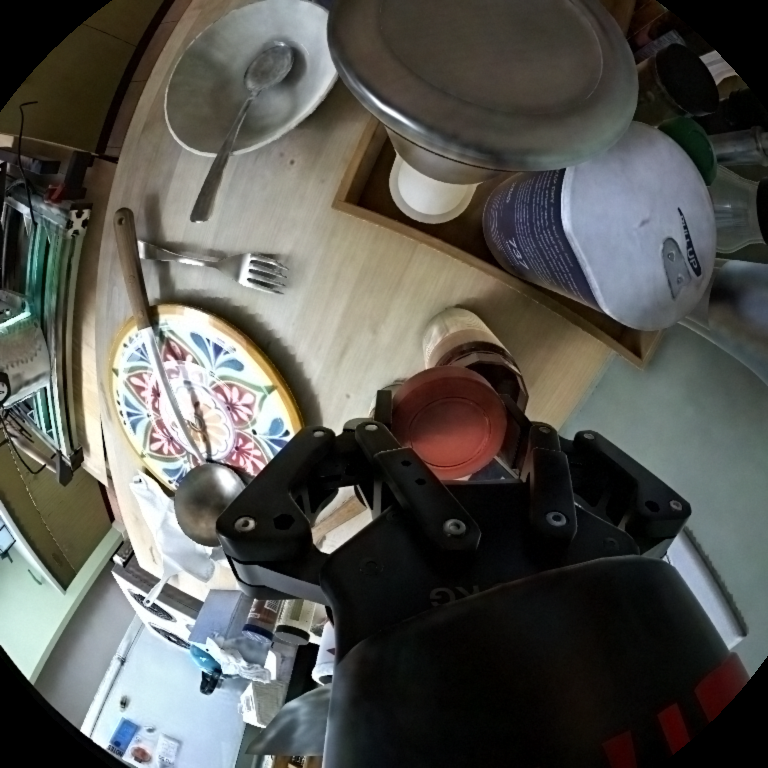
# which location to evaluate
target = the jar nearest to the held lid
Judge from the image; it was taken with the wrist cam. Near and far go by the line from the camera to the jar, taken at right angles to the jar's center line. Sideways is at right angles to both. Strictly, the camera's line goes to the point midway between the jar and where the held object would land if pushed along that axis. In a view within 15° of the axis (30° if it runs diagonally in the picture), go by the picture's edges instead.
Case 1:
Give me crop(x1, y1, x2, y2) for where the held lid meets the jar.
crop(320, 260, 630, 570)
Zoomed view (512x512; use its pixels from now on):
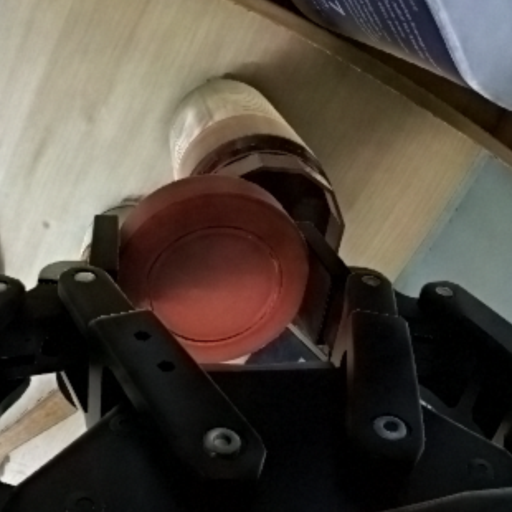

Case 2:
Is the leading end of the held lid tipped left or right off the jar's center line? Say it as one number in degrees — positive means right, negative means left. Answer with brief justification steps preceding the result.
Leading end at (205, 262)
10 mm back along its center line: (211, 280)
If it were straight, that would be at (208, 280)
The difference has a component of 2.7 px right
At about 3.6 px/mm, that's 2.7 / 3.6 = 0.8 mm
Its back end leans asin(0.8 / 10) = 5° that way, so its leading end points left
So: -5

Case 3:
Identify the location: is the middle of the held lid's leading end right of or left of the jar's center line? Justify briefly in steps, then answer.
Leading end at (205, 262), jar at (270, 239)
Gap along the axis ≈ 9.1 mm
Pushed straight on, it lands at (203, 246)
Its miss has a component of 67.1 px left
Scale that way ≈ 3.23 px/mm
Offset = 67.1 / 3.23 = 20.8 mm
So: Left

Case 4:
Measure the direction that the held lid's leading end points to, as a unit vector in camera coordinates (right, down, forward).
[0.00, -0.40, 0.91]
